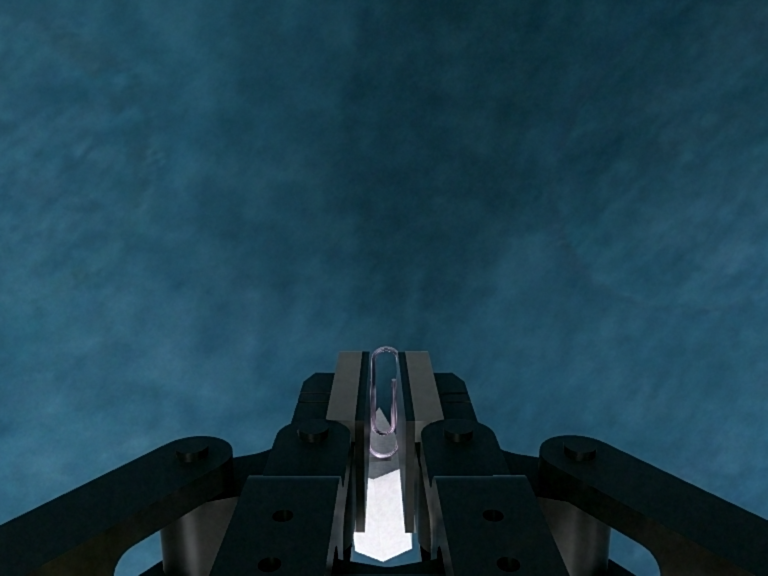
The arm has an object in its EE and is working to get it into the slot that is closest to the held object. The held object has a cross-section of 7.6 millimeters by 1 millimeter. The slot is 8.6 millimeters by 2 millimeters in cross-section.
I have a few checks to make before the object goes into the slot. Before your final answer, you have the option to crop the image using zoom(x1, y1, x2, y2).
zoom(280, 350, 440, 510)
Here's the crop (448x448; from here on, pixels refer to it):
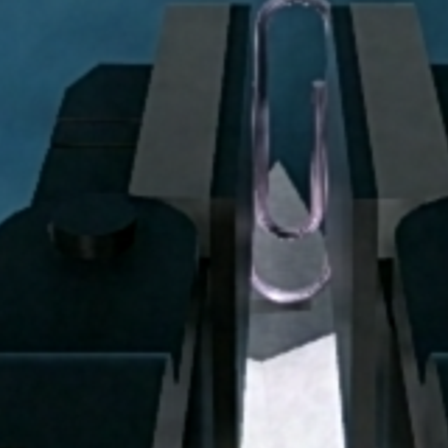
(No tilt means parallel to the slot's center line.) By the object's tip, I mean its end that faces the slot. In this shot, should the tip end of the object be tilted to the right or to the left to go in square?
It should be tilted to the right.
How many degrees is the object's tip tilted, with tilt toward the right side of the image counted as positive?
-5.4°
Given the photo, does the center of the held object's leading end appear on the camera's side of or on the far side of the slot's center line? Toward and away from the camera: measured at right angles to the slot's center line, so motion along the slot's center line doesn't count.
Camera's side
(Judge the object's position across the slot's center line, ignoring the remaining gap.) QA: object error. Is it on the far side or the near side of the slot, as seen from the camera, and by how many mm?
Near side, 5 mm
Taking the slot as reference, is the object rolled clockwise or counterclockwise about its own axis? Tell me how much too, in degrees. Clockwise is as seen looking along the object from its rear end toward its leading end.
Counterclockwise, 3.4°
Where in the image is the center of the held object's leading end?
(290, 301)
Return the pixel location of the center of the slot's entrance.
(265, 306)
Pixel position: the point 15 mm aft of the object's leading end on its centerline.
(290, 145)
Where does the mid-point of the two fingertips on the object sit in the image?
(291, 155)
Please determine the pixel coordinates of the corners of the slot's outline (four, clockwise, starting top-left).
(217, 302), (315, 296), (314, 310), (215, 315)
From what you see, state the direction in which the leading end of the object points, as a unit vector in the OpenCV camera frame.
[0.00, 0.93, 0.37]
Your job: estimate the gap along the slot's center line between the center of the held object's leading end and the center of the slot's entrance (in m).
0.004 m
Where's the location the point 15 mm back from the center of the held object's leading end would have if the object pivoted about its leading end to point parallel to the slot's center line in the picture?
(272, 145)
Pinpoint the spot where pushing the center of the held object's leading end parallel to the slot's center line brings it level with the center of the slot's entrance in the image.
(294, 337)
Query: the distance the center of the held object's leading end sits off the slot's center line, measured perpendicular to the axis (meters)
0.005 m
